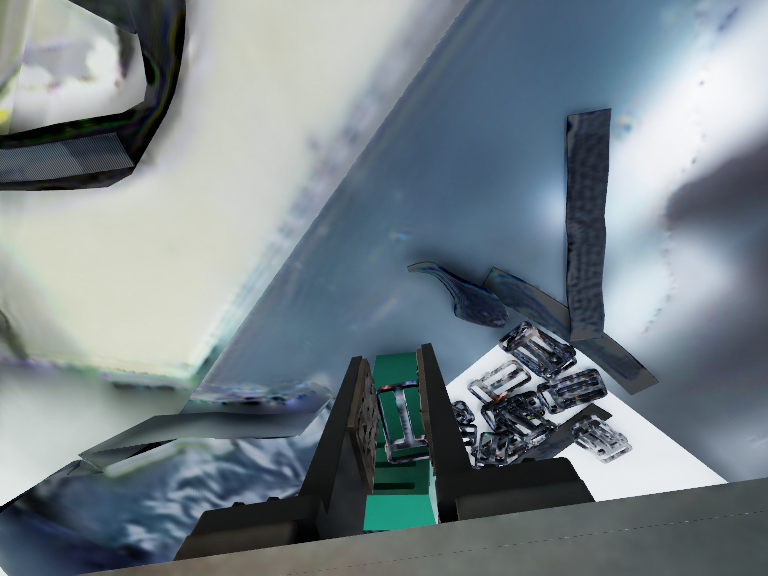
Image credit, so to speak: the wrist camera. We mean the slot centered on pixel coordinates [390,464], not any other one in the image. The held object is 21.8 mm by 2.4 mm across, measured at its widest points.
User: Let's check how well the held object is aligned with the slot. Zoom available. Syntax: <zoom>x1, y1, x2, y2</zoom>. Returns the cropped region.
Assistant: <zoom>300, 320, 500, 520</zoom>
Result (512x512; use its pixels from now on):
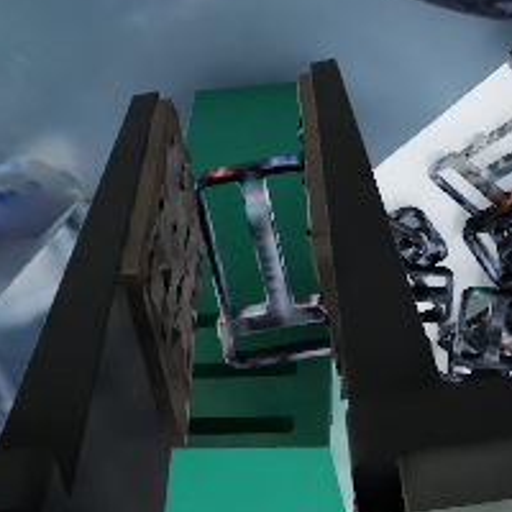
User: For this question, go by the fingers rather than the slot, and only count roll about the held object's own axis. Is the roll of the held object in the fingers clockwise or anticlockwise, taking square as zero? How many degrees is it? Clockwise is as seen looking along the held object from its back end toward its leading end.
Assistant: Anticlockwise, 2°
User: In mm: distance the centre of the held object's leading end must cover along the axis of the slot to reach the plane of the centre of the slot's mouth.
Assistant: 5 mm
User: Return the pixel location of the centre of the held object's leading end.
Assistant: [292, 356]
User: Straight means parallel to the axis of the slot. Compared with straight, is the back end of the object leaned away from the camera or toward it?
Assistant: Away from the camera
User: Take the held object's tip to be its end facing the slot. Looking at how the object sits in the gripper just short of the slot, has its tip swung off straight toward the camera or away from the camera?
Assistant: Its tip has swung 13° toward the camera.
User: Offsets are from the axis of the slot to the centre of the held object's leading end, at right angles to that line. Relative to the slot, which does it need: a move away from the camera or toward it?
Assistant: away
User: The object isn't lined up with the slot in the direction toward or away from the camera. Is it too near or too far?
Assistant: Too near
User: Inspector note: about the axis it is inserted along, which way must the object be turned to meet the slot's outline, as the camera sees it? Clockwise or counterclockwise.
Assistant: clockwise
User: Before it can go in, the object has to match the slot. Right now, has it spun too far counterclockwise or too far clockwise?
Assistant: counterclockwise
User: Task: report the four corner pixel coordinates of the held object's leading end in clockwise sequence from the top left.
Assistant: [229, 362], [355, 340], [357, 350], [229, 372]
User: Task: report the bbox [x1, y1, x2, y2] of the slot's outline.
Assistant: [167, 359, 297, 379]
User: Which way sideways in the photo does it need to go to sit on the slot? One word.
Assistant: left
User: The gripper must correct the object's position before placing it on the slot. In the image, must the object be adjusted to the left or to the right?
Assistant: To the left
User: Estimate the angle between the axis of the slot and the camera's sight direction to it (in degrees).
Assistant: 39°
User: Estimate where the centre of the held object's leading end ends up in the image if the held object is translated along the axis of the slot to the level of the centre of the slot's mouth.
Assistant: [298, 377]
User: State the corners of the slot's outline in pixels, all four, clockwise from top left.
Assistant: [170, 364], [297, 359], [296, 375], [167, 379]
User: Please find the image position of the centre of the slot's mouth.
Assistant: [232, 369]
